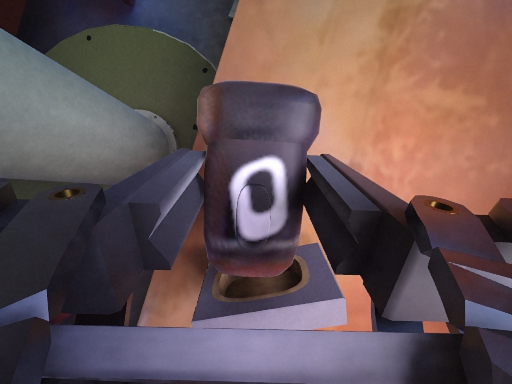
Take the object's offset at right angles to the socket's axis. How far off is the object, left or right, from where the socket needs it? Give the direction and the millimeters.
4.2 mm left
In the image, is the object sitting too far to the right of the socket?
No
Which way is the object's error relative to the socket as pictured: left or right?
Left
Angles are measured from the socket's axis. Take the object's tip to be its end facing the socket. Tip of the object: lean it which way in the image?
Right
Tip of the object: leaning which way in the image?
Left
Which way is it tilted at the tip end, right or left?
left
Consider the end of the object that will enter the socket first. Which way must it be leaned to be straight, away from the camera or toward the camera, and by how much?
Away from the camera, 8°
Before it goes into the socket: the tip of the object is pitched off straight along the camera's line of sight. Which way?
Toward the lens
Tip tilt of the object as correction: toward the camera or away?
As correction, the tip should be tilted 8° away from the camera.
